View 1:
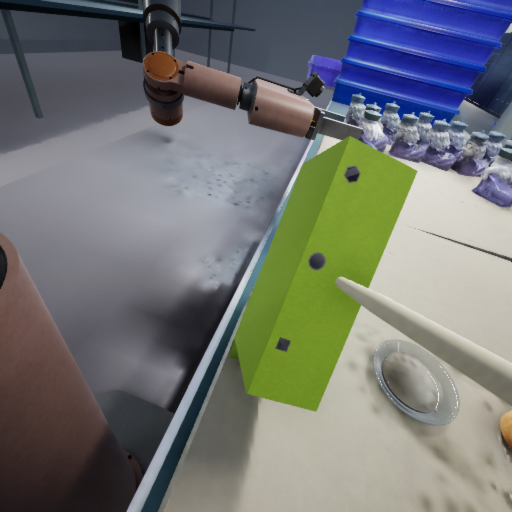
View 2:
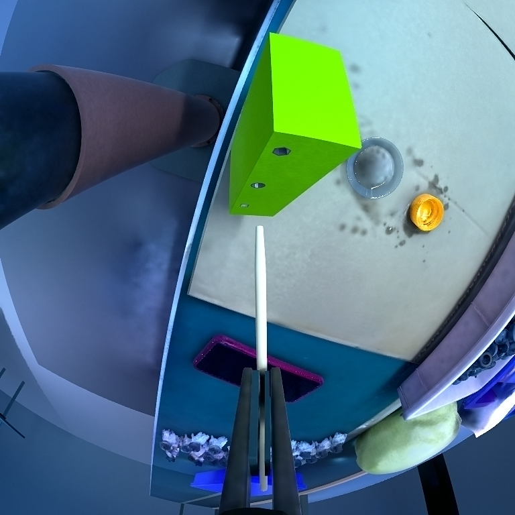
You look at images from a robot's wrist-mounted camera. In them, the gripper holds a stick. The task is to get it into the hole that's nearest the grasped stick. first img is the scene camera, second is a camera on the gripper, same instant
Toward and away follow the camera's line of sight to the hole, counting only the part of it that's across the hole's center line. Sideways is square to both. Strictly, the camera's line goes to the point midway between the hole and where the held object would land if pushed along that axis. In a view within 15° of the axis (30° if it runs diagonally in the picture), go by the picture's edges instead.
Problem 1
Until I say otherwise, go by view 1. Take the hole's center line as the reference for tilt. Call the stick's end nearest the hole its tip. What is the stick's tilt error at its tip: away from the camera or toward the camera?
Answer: The tip is off by 1.8° toward the camera.

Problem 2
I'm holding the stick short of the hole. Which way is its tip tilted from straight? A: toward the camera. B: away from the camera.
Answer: A

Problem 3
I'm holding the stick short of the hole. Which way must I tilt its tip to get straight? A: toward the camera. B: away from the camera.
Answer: B

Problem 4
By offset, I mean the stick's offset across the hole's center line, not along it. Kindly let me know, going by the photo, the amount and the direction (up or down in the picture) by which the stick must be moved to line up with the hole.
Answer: Up, 3.0 mm

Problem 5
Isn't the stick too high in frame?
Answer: No

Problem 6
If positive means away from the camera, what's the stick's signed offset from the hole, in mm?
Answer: +1.4 mm

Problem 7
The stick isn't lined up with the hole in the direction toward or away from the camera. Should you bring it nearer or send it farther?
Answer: Nearer

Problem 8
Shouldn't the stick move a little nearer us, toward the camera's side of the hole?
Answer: Yes

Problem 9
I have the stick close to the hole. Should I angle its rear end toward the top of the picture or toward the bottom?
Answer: Top

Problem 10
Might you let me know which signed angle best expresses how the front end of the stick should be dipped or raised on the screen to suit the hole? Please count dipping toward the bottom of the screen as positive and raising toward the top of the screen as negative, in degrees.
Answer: +2.9°

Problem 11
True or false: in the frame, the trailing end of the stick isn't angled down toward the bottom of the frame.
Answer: False
